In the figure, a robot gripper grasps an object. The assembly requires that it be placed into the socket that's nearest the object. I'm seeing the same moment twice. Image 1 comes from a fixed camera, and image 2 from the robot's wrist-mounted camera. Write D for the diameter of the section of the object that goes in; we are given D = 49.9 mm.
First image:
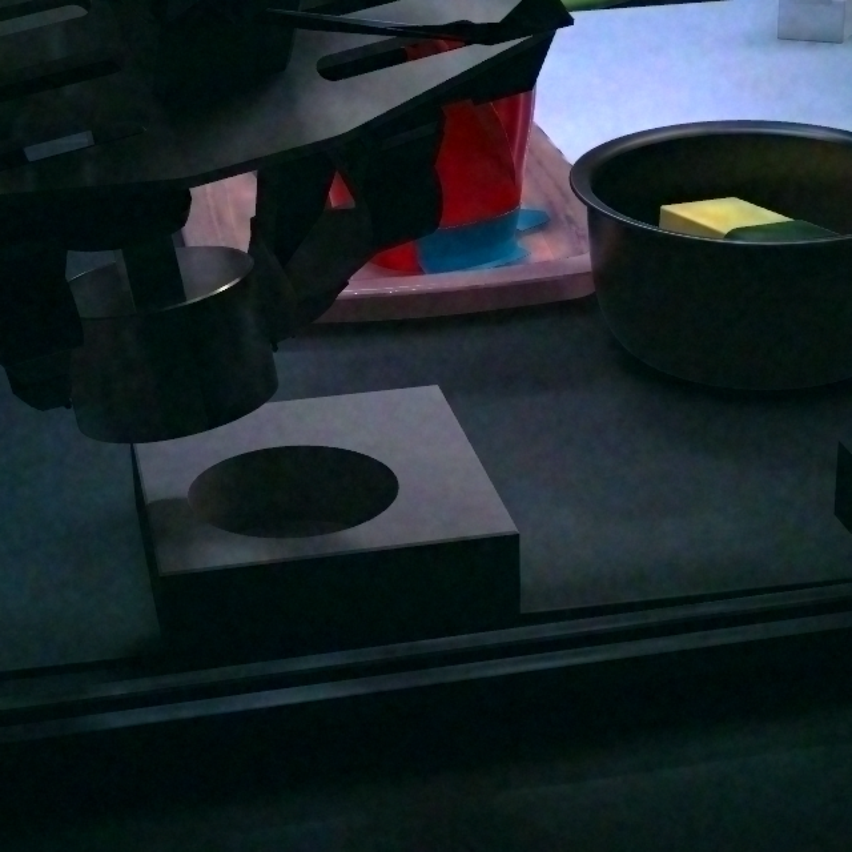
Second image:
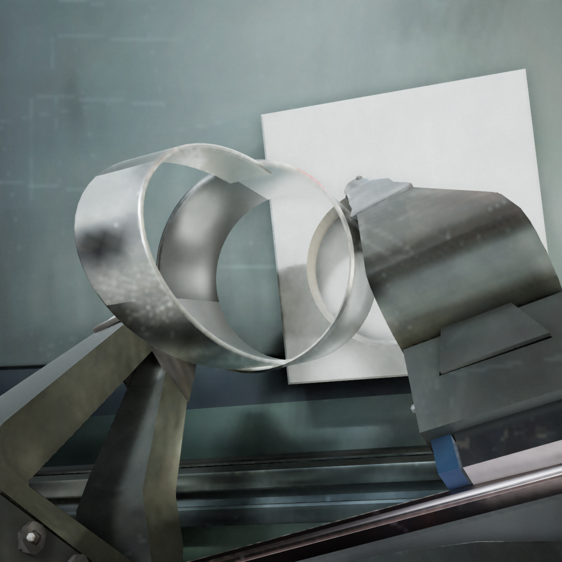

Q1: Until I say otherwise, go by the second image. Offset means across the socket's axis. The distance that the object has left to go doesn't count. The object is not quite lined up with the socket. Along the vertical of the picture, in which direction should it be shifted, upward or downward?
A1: Upward
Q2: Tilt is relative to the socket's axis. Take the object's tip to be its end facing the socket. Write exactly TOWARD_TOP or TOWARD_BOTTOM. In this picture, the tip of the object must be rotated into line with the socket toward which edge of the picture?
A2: TOWARD_TOP
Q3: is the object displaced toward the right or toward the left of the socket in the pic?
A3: toward the left
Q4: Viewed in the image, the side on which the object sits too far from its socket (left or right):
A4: Left
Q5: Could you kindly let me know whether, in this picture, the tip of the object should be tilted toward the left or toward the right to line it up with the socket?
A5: The tip should be tilted toward the left.
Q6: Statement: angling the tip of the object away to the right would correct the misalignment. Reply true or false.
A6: false
